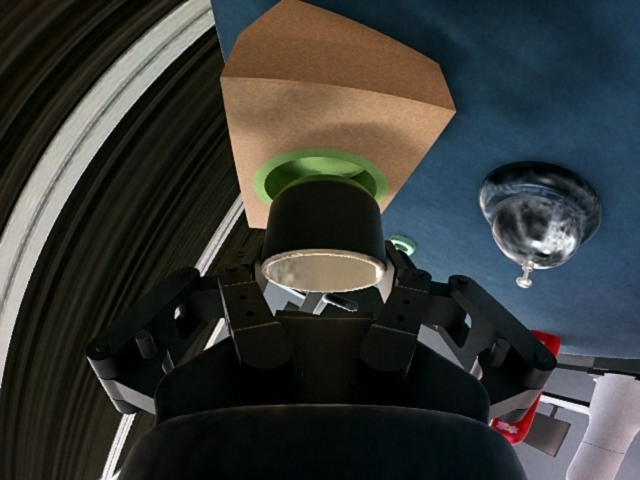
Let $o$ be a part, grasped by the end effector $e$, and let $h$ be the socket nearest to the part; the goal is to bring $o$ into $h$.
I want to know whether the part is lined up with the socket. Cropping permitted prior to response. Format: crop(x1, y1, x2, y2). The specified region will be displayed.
crop(190, 110, 410, 330)
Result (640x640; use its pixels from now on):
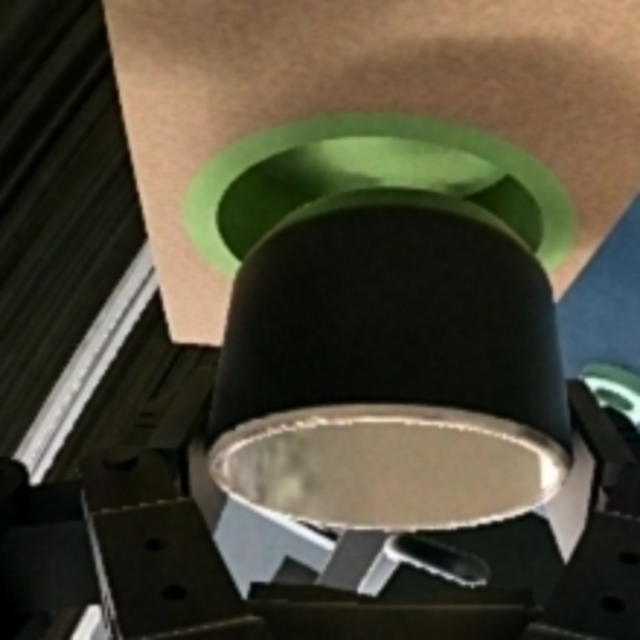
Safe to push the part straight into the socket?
Not yet. Tilt the part's back end 5° farther from the camera, pivoting on its leading end. Shift the part 2.7 mm left. Then push it straight in.
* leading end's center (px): (393, 265)
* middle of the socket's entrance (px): (379, 235)
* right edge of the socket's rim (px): (541, 242)
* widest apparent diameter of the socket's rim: 328 px
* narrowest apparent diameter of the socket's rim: 167 px
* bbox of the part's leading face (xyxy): [260, 182, 526, 328]
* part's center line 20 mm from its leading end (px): (391, 363)
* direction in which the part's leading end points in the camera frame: [0.03, -0.90, 0.43]
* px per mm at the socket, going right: 5.4
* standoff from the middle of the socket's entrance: 6.6 mm
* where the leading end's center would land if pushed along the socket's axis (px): (394, 234)
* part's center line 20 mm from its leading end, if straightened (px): (390, 367)
